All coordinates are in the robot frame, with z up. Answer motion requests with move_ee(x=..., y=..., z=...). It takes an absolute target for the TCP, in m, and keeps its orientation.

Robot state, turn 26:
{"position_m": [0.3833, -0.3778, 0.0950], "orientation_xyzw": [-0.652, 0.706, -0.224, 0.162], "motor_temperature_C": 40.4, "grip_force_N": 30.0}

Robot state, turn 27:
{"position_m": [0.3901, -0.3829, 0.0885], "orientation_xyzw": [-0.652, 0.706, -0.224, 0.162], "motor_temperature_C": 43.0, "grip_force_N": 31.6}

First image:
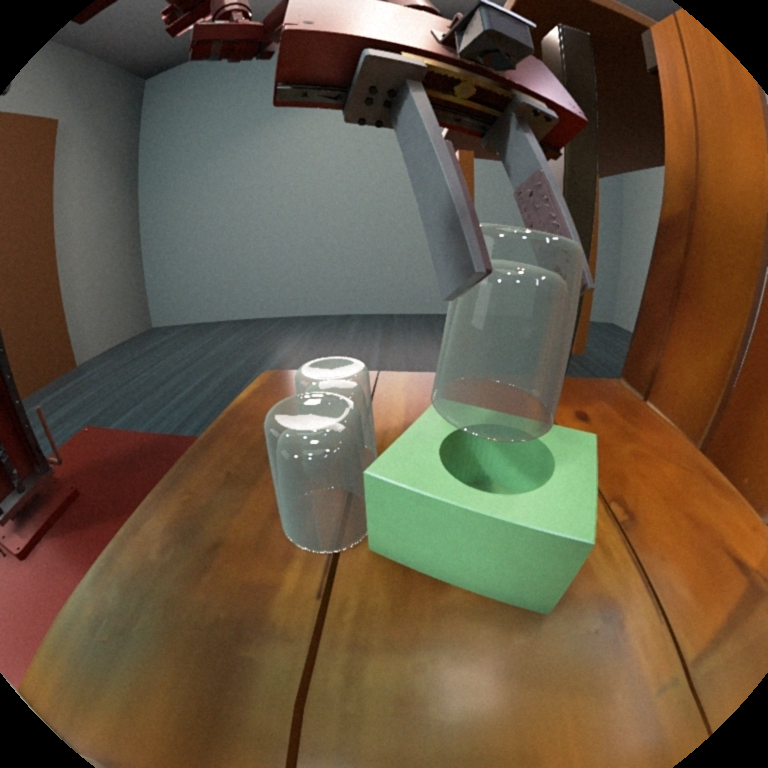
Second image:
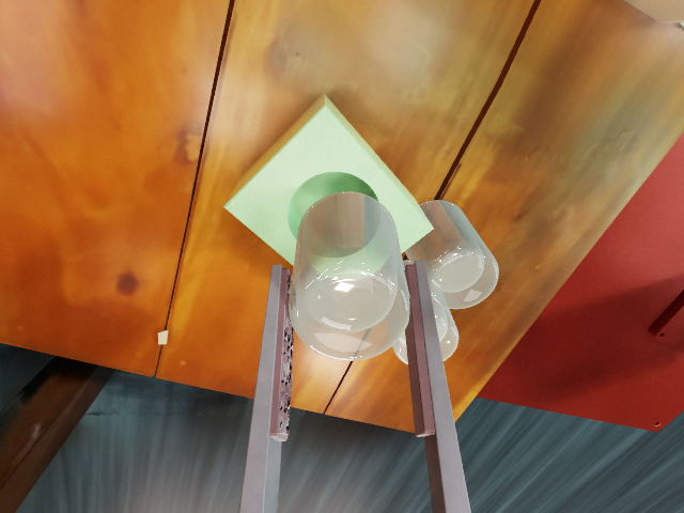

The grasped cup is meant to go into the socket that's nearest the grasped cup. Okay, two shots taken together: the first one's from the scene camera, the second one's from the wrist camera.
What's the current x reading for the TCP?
0.3901
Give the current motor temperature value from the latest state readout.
43.0 C
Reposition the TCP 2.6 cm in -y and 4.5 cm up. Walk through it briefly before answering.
Now at [0.3901, -0.3829, 0.0885]
Move by [0.0000, -0.0260, 0.0450]
x: 0.3901 + 0.0000 = 0.3901
y: -0.3829 - 0.0260 = -0.4089
z: 0.0885 + 0.0450 = 0.1335
Final answer: move_ee(x=0.3901, y=-0.4089, z=0.1335)
